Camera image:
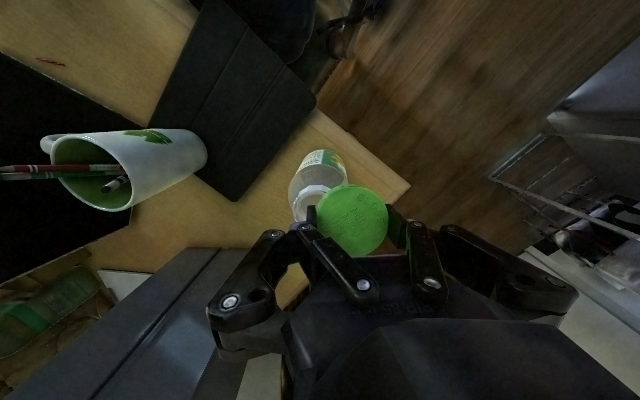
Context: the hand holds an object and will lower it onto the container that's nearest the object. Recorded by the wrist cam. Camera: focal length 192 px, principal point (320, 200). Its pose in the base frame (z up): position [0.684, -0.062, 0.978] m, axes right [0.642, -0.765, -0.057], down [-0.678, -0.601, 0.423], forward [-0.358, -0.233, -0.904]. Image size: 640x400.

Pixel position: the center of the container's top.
(316, 212)
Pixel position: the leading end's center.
(348, 217)
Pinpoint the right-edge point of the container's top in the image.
(341, 212)
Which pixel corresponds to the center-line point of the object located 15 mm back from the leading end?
(351, 222)
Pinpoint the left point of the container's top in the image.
(292, 212)
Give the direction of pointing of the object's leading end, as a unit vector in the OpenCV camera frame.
[-0.04, -0.18, 0.98]
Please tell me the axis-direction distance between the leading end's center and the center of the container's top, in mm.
32.7 mm
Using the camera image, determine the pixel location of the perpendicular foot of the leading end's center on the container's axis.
(314, 229)
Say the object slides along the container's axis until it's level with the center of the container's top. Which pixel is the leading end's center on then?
(345, 201)
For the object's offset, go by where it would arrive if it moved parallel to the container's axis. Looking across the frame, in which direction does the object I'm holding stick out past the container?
To the right.
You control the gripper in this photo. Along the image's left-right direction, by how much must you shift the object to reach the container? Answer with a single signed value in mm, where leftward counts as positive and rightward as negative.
+30.6 mm
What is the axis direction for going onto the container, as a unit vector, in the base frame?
[0.00, 0.00, -1.00]
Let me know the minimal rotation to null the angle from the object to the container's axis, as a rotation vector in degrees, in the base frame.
[5, -15, 0]
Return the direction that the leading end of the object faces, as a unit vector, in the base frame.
[-0.26, -0.09, -0.96]
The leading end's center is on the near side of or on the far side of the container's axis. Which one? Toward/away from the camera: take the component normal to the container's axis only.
near side
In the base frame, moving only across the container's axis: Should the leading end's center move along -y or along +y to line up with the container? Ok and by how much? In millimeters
+y, 14.3 mm
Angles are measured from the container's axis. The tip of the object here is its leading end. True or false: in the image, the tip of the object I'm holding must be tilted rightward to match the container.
True
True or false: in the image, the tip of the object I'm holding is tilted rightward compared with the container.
False
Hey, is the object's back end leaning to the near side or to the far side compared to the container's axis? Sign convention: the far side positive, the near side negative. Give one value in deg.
-15
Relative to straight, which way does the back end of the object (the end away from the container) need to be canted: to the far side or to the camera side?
Far side
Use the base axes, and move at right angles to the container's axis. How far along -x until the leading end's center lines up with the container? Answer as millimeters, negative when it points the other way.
30.2
